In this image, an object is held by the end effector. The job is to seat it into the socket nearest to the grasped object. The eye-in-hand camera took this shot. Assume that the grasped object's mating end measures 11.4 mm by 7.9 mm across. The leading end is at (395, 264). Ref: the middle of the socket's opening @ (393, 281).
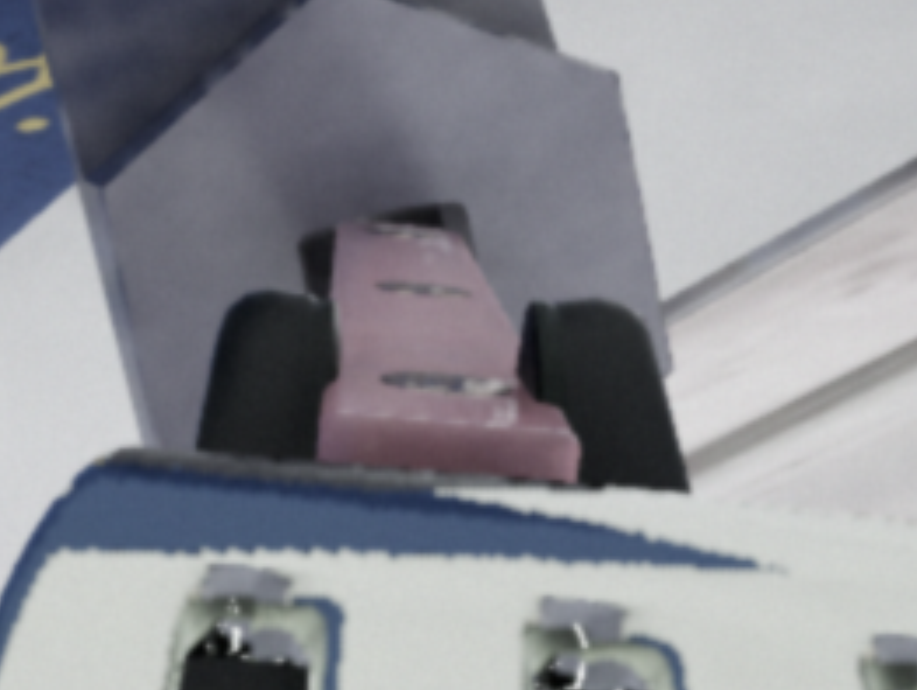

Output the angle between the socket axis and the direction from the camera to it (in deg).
12°
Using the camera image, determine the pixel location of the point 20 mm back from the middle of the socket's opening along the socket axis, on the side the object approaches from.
(438, 298)
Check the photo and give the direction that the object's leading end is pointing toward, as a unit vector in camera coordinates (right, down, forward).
[0.02, -0.14, 0.99]
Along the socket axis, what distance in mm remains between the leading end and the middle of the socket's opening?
Unclear when looking along the axis: probably 0 to 8 mm. A look from the side would settle it.
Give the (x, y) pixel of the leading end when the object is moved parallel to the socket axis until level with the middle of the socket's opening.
(394, 263)
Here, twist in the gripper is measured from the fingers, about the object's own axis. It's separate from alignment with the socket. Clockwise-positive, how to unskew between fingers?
-5°
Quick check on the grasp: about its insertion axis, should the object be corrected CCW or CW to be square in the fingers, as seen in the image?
CCW
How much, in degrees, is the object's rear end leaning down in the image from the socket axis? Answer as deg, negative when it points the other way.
1
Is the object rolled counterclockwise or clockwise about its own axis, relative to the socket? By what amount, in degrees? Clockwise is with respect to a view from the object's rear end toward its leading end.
clockwise, 17°
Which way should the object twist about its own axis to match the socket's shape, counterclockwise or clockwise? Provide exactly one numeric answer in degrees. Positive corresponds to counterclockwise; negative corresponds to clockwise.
17
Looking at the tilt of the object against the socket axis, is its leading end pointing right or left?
right
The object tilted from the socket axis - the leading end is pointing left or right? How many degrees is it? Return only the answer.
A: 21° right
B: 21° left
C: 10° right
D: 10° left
C
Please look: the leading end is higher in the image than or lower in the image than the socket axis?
higher
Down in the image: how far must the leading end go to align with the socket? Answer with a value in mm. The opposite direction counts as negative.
1.6
